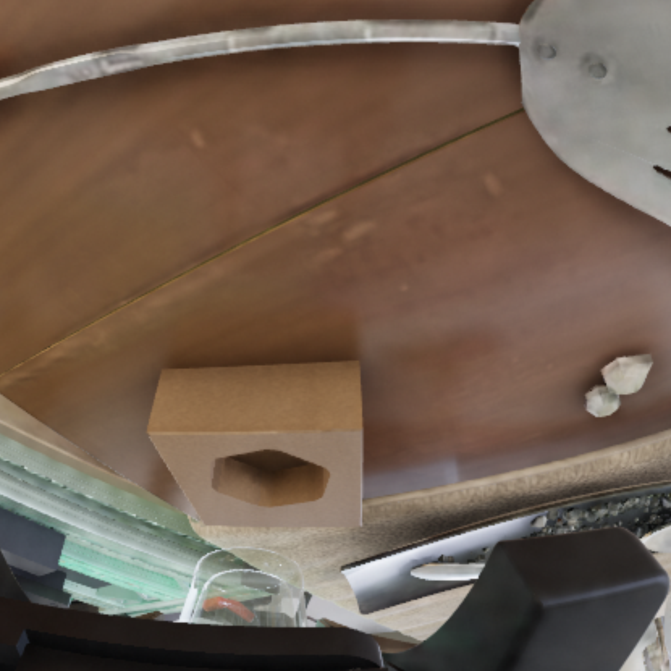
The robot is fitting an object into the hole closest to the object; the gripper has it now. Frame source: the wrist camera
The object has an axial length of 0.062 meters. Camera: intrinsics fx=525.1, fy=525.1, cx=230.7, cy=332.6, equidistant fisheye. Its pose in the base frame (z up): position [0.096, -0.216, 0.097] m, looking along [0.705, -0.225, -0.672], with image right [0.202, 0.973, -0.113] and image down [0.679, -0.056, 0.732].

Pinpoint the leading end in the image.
(249,570)

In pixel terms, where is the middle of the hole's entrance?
(268,481)

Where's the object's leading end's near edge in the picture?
(251,545)

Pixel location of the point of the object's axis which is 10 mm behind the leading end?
(247,596)

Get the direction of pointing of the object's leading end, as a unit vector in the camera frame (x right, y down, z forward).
[0.11, -0.60, 0.80]

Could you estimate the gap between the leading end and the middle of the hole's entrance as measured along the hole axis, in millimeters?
32.8 mm

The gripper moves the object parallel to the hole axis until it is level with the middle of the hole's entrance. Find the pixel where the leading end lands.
(258,485)

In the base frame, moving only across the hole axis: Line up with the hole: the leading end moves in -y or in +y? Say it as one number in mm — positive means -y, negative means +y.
-4.3

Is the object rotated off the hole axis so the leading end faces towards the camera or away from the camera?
away

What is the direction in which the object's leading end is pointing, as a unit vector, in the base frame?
[0.18, -0.04, -0.98]

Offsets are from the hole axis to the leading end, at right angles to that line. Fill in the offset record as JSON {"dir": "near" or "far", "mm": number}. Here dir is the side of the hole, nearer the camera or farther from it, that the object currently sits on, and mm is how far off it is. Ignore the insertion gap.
{"dir": "far", "mm": 4.4}

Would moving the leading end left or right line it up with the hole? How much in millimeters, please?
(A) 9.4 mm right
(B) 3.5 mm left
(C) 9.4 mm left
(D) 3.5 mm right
D

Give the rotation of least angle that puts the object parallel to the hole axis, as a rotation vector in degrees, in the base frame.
[2, 10, 0]

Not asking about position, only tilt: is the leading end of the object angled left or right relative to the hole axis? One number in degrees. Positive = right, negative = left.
0
